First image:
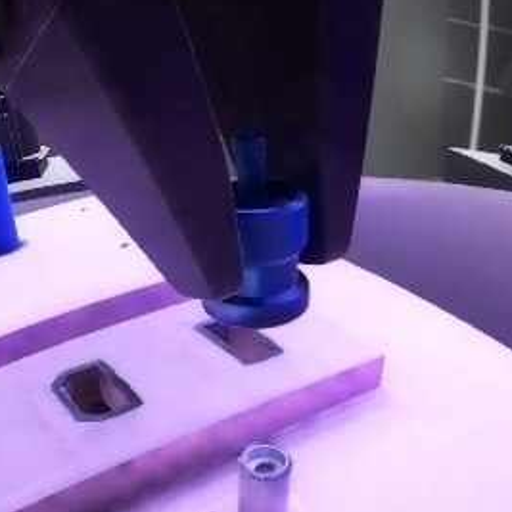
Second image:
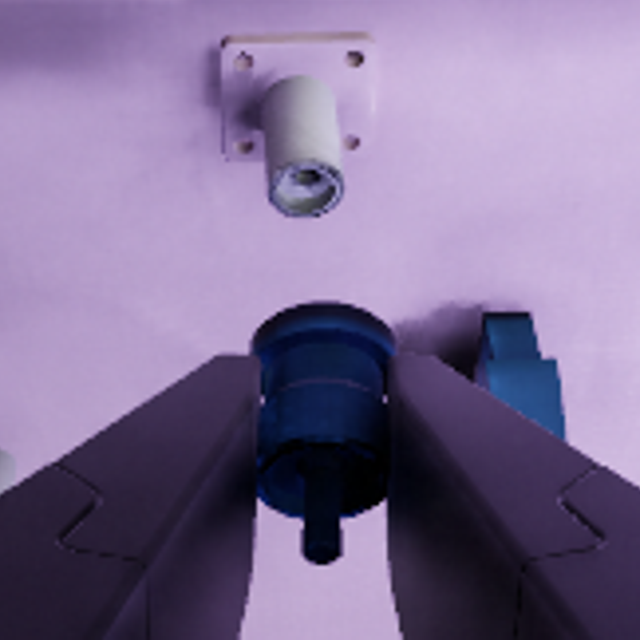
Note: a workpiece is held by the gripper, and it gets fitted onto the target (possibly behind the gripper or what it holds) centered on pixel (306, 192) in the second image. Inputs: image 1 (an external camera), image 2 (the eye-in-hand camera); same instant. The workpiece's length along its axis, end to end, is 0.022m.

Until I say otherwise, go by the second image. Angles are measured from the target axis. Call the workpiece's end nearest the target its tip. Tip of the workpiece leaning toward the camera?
Yes
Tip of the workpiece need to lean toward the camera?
No
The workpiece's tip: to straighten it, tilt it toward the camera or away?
Away, by 3°.
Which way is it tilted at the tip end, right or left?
right
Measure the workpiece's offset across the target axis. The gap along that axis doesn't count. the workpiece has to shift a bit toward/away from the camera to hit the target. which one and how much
away, 3.2 mm
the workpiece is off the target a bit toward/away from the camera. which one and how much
toward, 3.2 mm
